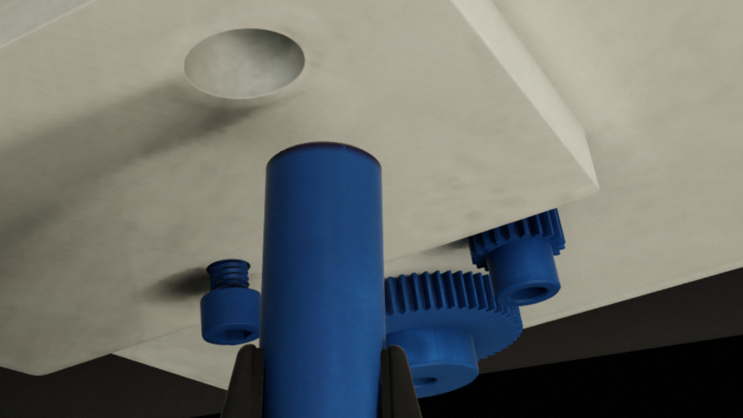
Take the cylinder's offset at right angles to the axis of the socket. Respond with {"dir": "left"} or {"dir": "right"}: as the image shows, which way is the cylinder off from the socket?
{"dir": "right"}

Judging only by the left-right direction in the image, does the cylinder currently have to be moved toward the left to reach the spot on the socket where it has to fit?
Yes

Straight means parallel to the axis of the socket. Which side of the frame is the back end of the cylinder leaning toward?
Left

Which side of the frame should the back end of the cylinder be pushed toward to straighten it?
Right
